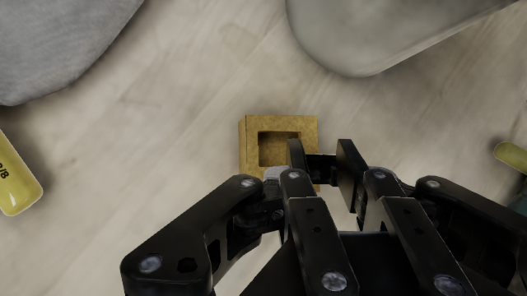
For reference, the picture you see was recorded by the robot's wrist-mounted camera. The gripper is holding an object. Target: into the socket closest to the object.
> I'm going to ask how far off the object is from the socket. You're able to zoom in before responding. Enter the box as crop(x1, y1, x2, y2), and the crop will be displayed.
crop(200, 80, 370, 250)
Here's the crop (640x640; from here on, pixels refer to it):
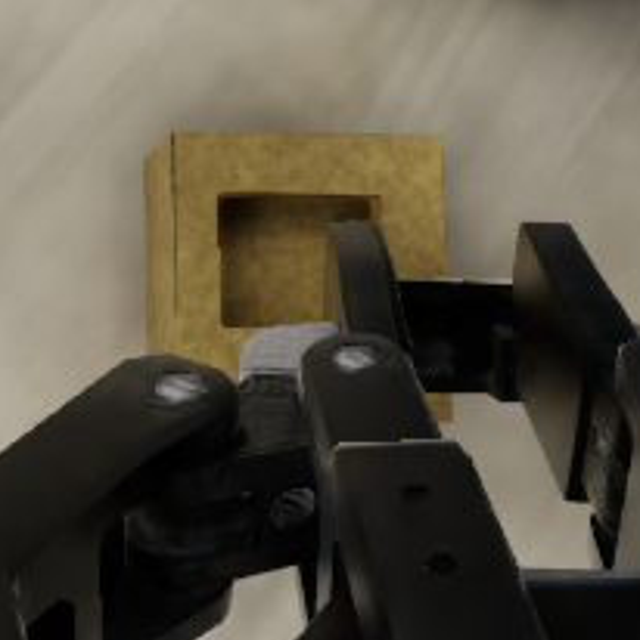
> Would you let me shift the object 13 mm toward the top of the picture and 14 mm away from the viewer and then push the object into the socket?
No. That move goes the wrong way. Tilt the object's tail end 10 degrees toward the top of the picture and 13 degrees away from the viewer, pivoting on its leading end. Shift the object 13 mm toward the top of the picture and 14 mm toward the viewer. Then slide it straight in.
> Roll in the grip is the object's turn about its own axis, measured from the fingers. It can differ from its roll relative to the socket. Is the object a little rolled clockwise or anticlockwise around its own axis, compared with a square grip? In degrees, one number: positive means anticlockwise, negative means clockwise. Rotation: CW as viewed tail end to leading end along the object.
0
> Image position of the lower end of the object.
(434, 334)
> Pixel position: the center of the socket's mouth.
(303, 259)
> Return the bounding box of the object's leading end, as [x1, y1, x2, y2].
[353, 275, 515, 392]
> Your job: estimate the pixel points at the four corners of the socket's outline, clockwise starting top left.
(217, 192), (383, 192), (388, 324), (221, 328)
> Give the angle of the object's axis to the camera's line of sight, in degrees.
14
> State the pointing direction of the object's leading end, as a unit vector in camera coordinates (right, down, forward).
[-0.02, -0.12, 0.99]
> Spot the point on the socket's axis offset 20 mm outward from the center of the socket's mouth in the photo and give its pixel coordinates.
(344, 249)
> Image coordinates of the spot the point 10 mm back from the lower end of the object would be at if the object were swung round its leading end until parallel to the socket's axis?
(462, 334)
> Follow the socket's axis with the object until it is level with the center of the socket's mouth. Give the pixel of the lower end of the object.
(400, 335)
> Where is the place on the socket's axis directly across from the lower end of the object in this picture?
(330, 252)
